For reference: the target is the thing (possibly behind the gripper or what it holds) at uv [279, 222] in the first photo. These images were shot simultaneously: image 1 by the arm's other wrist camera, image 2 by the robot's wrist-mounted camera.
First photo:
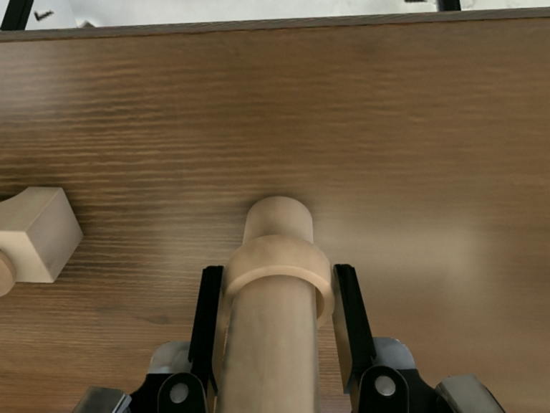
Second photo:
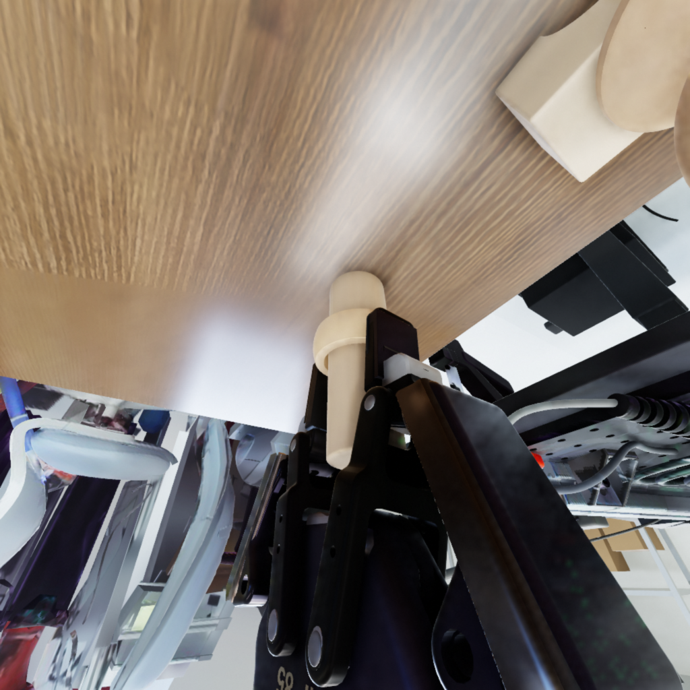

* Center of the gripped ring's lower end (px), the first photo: (277, 273)
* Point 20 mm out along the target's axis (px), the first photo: (277, 254)
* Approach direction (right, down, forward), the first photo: [0.05, -0.62, 0.78]
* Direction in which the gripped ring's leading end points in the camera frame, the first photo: [-0.02, -0.60, 0.80]
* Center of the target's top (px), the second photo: (356, 292)
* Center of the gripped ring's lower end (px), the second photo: (358, 334)
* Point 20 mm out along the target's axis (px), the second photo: (358, 320)
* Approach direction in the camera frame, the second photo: [-0.02, -0.79, 0.61]
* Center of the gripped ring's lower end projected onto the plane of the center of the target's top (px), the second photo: (355, 293)
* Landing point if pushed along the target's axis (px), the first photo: (280, 223)

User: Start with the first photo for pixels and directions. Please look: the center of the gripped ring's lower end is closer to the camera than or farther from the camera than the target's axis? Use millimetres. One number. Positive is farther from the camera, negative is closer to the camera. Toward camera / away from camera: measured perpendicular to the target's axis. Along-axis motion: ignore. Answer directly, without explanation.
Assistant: 0

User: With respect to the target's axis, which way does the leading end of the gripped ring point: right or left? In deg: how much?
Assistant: Left, 4°

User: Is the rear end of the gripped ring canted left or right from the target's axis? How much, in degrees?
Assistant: Right, 4°

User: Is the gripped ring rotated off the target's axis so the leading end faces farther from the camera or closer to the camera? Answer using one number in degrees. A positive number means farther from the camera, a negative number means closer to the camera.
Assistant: +2

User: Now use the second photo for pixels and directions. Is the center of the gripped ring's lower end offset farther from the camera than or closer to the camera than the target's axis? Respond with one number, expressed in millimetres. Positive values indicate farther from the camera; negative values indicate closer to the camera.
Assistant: 0
